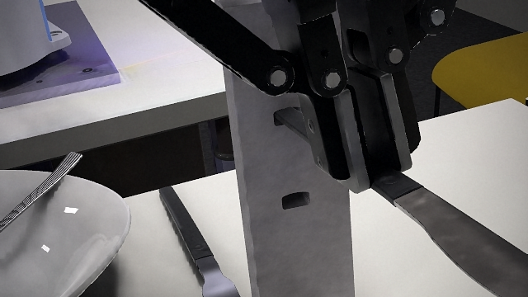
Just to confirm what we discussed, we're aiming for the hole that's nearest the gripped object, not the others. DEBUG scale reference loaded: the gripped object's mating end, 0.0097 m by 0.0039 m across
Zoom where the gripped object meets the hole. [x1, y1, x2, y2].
[240, 60, 340, 160]
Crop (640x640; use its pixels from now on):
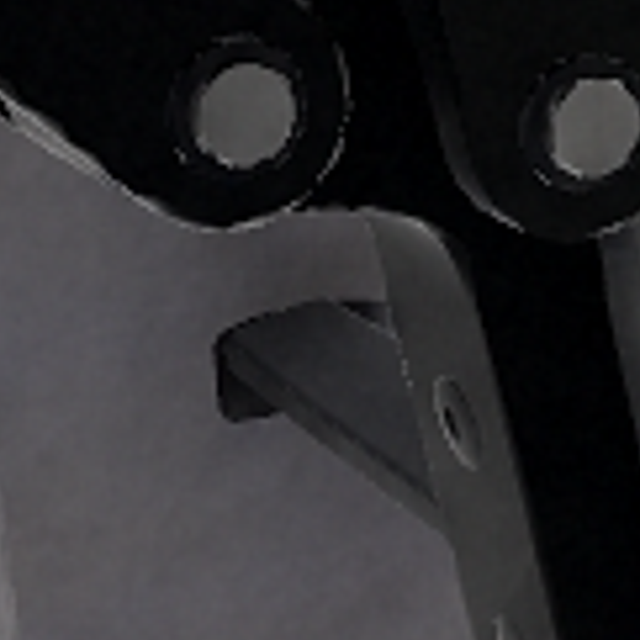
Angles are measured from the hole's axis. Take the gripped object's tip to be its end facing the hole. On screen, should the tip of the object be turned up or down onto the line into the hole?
up
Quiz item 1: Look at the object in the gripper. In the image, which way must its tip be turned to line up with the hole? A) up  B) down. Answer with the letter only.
A
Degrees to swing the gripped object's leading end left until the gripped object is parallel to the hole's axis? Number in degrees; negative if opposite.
-7
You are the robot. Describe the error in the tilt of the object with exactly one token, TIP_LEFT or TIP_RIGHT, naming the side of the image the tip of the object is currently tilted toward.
TIP_LEFT
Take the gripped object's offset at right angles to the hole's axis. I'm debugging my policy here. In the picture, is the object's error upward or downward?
Upward
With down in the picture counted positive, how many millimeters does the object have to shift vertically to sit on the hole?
3.2 mm
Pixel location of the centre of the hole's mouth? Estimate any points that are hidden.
(309, 356)
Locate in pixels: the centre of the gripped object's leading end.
(274, 330)
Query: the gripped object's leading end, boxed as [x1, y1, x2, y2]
[218, 293, 331, 370]
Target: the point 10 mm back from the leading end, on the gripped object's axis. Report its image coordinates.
(327, 365)
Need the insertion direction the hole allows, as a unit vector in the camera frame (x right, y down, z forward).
[-0.22, -0.41, 0.89]
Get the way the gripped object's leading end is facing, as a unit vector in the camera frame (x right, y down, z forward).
[-0.35, -0.29, 0.89]
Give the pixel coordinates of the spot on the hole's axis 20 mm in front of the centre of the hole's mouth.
(382, 463)
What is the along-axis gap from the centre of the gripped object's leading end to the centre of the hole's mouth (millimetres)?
2.3
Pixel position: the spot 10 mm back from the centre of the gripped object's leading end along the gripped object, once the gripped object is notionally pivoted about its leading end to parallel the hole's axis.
(309, 382)
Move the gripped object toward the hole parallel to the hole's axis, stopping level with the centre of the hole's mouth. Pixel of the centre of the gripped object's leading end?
(266, 318)
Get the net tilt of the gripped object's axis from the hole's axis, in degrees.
10
